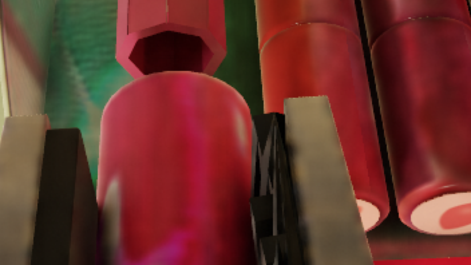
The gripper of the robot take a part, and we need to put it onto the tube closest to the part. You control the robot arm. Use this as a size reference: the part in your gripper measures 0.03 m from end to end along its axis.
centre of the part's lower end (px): (176, 122)
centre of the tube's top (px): (170, 56)
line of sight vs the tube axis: 55 degrees
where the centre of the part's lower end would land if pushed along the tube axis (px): (175, 66)

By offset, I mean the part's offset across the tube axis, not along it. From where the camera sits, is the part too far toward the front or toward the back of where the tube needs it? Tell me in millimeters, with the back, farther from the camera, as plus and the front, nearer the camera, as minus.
+2.1 mm

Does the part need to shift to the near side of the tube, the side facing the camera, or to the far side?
near

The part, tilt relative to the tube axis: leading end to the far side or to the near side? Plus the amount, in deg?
12 degrees to the far side

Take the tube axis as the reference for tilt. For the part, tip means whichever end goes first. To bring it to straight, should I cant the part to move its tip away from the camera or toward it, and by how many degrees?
Tip toward the camera, 12°
